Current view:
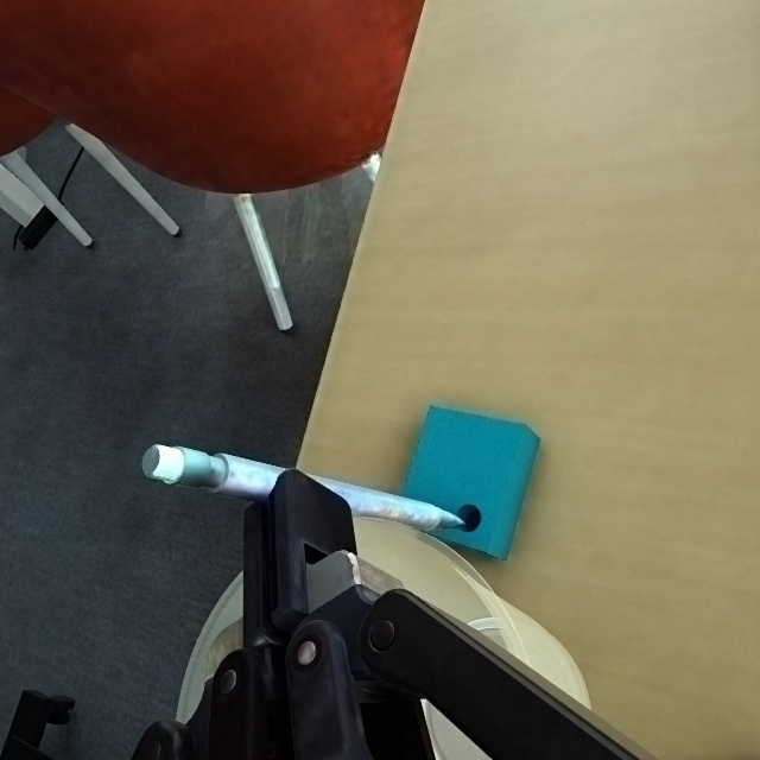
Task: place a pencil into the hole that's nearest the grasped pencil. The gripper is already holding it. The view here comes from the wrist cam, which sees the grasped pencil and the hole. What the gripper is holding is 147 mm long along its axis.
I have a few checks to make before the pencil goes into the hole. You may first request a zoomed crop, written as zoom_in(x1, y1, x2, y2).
zoom_in(410, 460, 530, 580)
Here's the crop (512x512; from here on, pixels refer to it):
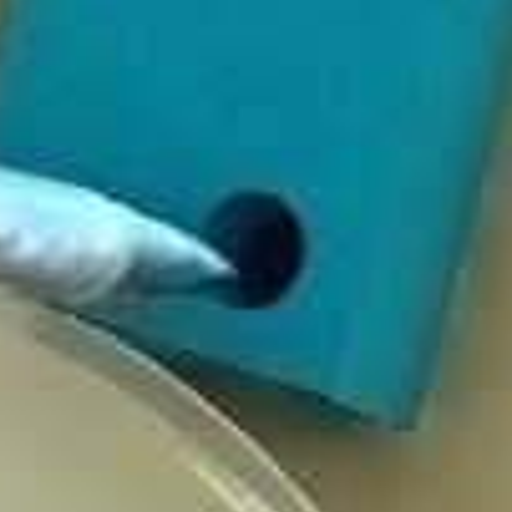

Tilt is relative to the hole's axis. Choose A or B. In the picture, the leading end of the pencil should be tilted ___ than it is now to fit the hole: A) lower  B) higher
A

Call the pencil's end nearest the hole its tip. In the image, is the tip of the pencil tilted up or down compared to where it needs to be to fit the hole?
up

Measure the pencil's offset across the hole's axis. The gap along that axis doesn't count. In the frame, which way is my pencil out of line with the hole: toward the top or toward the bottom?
bottom

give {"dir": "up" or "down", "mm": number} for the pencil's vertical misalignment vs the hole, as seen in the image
{"dir": "down", "mm": 2.7}

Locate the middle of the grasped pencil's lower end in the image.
[236, 278]

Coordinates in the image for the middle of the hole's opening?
[248, 250]

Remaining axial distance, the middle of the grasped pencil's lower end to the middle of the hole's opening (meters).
0.0014 m

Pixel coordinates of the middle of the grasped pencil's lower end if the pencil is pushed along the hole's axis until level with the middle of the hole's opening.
[242, 281]

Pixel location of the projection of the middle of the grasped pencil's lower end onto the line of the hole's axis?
[242, 247]

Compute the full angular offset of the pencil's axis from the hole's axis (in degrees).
5 degrees
